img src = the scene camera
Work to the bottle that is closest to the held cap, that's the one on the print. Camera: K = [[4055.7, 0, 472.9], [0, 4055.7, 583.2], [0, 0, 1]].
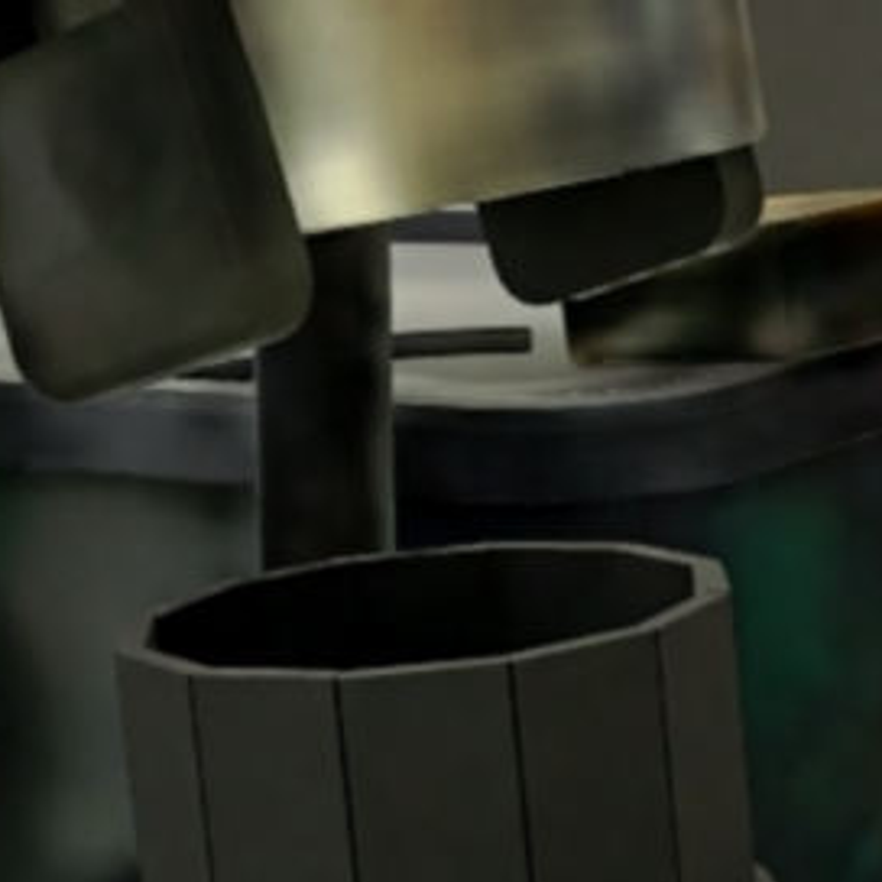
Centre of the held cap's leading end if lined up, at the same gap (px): (383, 204)
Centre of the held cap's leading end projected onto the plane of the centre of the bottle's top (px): (446, 607)
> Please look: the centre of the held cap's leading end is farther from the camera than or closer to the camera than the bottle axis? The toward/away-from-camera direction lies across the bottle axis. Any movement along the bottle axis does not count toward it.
Closer
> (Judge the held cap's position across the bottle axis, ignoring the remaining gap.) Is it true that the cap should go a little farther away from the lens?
Yes
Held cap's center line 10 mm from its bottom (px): (380, 60)
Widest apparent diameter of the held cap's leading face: 732 px
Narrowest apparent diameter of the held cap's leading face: 19 px
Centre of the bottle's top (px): (422, 602)
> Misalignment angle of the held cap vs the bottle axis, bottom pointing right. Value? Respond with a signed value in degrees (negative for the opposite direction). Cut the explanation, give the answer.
5
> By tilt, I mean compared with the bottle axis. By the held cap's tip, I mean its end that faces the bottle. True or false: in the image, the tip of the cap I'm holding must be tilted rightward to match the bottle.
False
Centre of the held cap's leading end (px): (408, 205)
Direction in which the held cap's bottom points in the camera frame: [0.19, 0.98, 0.12]
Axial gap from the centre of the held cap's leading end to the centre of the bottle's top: 28.1 mm
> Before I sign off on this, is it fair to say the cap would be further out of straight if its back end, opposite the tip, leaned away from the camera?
Yes
